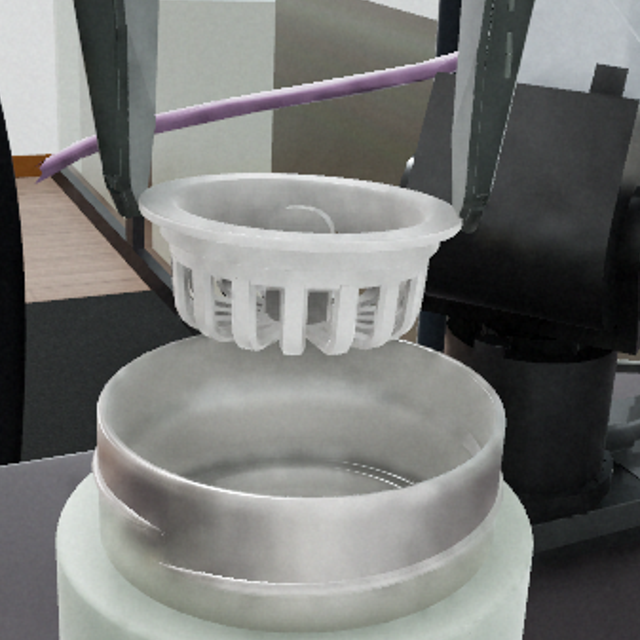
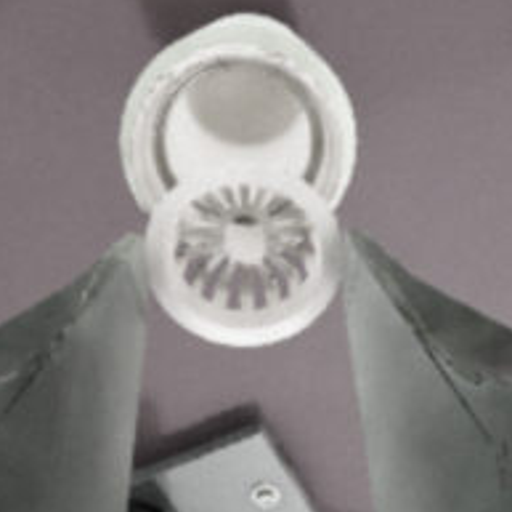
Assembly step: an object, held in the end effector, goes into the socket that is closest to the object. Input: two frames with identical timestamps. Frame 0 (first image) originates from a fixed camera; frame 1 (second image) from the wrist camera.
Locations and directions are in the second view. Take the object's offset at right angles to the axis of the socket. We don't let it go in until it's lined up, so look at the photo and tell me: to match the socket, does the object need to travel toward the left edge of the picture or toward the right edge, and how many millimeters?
Toward the left edge, 4 mm
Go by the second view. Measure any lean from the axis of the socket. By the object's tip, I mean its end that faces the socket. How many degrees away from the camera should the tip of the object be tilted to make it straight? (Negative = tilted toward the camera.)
4°
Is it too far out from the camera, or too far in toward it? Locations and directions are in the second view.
Too far out from the camera, 16 mm.
